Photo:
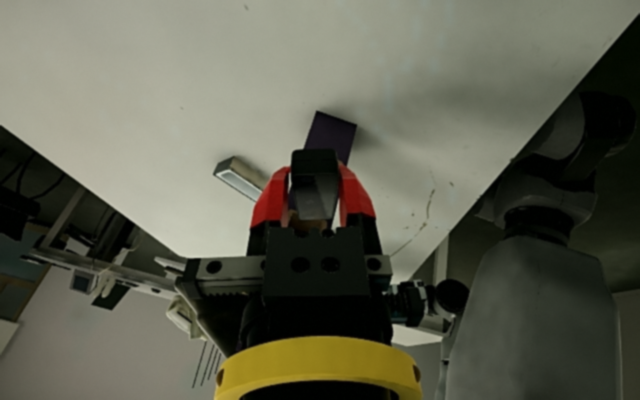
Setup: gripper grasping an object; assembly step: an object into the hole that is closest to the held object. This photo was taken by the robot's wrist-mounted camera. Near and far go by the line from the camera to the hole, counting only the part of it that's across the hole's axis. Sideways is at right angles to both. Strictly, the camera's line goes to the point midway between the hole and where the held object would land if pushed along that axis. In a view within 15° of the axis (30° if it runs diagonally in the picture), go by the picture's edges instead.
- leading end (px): [315, 210]
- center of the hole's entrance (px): [304, 227]
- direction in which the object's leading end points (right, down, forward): [-0.01, 0.34, 0.94]
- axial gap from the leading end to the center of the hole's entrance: 21.5 mm
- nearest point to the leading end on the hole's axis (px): [309, 218]
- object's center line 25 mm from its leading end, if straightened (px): [321, 198]
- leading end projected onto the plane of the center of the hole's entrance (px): [310, 219]

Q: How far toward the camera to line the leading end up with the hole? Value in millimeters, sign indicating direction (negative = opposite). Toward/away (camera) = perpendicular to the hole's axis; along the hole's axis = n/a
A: 8.9

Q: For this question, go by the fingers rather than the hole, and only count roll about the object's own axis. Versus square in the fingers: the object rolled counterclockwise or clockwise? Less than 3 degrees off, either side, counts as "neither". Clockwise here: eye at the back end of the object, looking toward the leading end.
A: neither

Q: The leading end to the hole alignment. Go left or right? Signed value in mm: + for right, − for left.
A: -1.1

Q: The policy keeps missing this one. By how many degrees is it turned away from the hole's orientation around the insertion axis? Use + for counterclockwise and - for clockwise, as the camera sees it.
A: 17°

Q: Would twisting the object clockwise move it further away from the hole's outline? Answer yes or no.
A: No

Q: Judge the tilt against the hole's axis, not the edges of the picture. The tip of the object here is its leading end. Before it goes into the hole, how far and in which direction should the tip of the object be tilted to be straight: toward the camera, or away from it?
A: 9° toward the camera

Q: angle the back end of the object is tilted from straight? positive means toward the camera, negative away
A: +9°

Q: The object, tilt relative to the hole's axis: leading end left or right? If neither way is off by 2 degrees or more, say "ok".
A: right

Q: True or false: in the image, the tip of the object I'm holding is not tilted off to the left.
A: True
